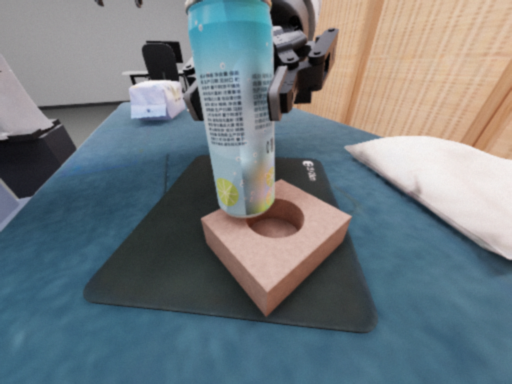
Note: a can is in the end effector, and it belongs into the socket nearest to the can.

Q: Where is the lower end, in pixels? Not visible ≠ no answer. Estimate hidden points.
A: x=247, y=204
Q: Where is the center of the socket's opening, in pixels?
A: x=274, y=215
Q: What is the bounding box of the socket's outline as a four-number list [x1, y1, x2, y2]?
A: [245, 198, 304, 238]
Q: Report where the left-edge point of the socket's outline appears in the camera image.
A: x=245, y=215
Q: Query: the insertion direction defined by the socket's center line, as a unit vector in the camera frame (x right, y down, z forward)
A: [0.01, 0.82, 0.57]
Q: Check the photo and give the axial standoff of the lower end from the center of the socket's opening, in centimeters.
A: 0.4
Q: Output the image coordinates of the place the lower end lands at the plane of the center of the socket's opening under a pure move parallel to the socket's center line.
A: x=247, y=207
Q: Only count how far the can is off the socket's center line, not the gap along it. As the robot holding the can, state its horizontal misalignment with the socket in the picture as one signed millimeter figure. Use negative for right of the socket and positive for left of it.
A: +27 mm
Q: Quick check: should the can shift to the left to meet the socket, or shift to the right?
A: It should shift to the right.
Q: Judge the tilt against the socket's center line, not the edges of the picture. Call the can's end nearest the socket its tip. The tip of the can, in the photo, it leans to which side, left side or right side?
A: right
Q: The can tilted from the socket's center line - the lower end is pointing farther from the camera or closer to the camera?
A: Closer
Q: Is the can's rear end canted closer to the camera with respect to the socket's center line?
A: No
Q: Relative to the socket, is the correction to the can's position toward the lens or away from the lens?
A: Toward the lens
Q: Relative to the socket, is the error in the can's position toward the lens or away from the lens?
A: Away from the lens
